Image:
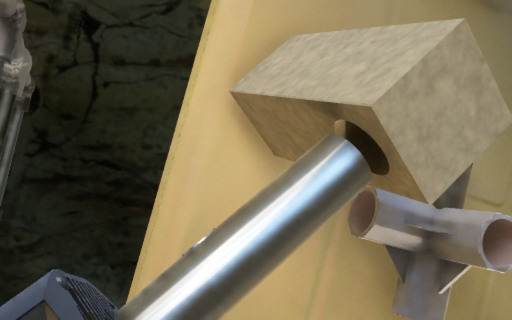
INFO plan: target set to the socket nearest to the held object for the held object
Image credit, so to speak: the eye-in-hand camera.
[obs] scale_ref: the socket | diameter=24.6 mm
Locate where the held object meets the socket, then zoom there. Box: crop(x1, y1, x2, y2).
crop(200, 60, 460, 320)
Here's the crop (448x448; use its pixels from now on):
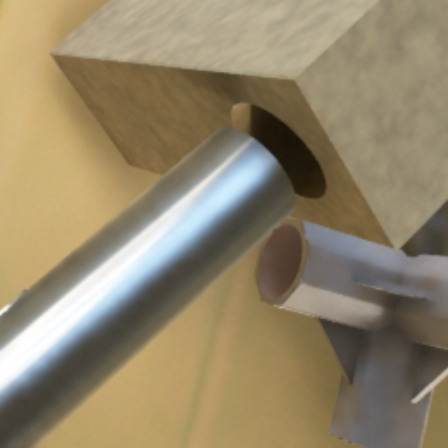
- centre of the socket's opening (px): [277, 151]
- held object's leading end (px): [254, 171]
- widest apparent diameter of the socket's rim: 126 px
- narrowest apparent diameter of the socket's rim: 48 px
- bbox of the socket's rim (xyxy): [231, 102, 326, 198]
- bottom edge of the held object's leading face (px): [292, 212]
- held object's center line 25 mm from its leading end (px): [162, 251]
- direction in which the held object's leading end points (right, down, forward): [0.73, -0.60, 0.32]
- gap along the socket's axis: 6 mm
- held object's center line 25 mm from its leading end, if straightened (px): [163, 257]
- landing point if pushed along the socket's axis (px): [276, 150]
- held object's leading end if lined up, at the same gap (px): [255, 172]
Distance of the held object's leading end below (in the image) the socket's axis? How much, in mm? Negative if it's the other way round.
0
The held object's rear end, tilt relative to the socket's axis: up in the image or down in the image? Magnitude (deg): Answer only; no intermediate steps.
2° up
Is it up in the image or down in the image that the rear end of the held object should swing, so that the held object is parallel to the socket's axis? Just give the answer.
down
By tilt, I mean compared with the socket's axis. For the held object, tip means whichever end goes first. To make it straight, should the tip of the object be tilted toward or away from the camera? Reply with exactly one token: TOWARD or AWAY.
TOWARD
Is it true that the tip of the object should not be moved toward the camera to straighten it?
No
